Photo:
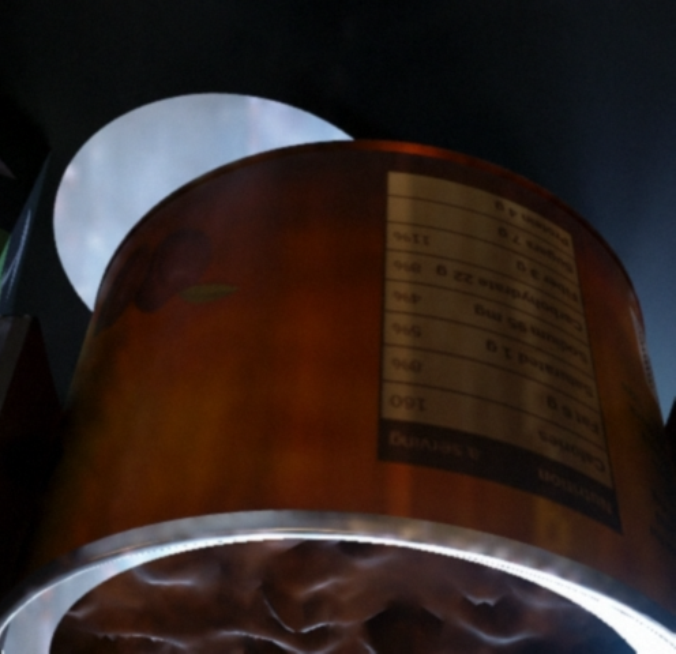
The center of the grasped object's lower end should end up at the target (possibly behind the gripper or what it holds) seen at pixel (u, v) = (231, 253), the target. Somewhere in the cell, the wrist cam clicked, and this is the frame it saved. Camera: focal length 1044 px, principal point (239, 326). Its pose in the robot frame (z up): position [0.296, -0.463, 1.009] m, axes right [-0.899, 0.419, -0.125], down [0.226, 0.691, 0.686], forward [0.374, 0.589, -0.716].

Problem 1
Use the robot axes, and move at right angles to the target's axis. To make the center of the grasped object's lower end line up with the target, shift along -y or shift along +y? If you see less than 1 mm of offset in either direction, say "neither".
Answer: +y
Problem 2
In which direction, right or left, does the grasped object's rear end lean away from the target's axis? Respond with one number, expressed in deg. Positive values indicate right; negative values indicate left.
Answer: 1
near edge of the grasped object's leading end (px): (407, 141)
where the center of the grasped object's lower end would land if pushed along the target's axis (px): (368, 206)
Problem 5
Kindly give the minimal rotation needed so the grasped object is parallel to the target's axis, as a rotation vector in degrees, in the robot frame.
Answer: [1, 0, 0]
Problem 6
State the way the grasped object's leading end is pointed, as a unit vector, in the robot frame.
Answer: [0.00, -0.02, -1.00]
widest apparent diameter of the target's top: 365 px
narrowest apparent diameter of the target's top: 280 px
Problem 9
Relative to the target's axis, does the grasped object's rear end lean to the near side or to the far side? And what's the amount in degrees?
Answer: 1 deg to the far side
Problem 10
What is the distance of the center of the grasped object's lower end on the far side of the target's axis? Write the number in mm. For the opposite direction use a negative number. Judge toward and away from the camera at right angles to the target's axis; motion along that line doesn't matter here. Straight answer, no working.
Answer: -15.7
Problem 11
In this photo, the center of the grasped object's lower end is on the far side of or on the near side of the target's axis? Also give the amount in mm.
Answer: 15.7 mm to the near side
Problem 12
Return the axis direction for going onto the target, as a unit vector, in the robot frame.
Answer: [0.00, 0.00, -1.00]
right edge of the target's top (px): (413, 277)
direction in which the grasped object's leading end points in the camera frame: [0.12, -0.70, 0.70]
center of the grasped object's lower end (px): (359, 363)
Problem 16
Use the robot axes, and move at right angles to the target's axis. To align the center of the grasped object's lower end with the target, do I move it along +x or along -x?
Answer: +x
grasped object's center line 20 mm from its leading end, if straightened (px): (353, 461)
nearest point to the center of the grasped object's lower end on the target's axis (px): (200, 407)
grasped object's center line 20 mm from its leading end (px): (353, 463)
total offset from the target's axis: 29.3 mm
